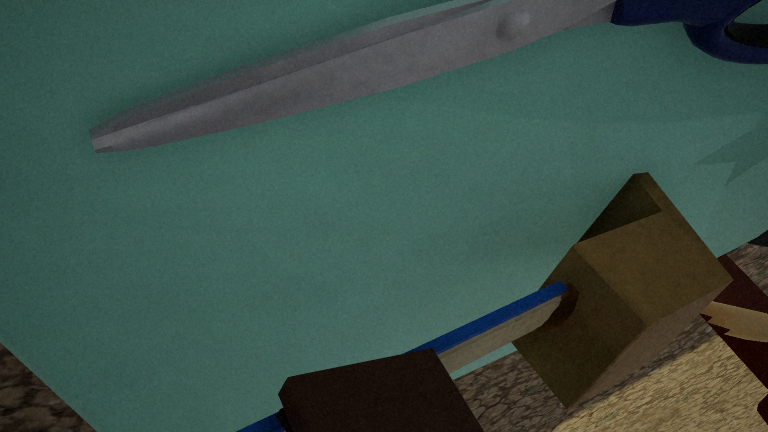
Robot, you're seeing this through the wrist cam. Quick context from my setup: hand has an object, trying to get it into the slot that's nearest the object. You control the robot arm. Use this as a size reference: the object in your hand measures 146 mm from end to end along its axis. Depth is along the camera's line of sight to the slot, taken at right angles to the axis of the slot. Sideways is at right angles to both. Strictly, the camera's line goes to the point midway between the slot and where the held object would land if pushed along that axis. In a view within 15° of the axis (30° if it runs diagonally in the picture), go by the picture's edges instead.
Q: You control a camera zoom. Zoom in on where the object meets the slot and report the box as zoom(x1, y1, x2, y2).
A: zoom(390, 200, 580, 390)
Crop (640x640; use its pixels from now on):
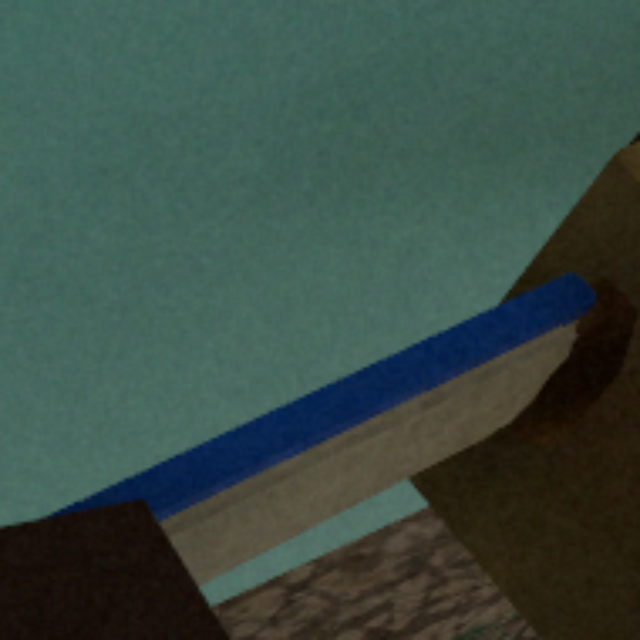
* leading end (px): (546, 342)
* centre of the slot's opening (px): (564, 364)
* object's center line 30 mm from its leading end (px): (237, 493)
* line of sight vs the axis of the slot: 40°
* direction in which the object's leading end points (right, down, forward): [0.72, -0.21, 0.66]
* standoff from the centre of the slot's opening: 1 mm
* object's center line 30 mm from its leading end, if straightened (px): (229, 482)
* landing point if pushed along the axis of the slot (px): (554, 339)
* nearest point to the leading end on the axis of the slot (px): (556, 367)
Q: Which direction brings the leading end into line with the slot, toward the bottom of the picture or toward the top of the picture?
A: down
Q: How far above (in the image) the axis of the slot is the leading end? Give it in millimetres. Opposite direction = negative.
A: 2
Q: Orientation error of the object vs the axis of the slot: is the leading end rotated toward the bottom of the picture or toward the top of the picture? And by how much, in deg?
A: up, 1°
